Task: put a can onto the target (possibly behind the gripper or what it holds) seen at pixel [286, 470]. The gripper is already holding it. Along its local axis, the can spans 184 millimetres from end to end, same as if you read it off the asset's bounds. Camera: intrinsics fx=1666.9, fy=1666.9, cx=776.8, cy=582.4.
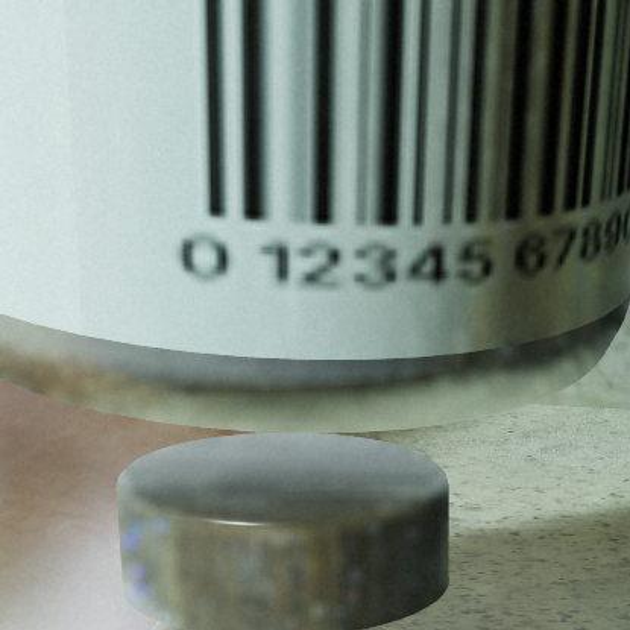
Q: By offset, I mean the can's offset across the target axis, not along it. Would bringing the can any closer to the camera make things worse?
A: Yes
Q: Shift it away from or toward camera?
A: Away
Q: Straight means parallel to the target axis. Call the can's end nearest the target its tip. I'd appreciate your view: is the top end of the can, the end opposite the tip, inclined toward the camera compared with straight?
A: Yes
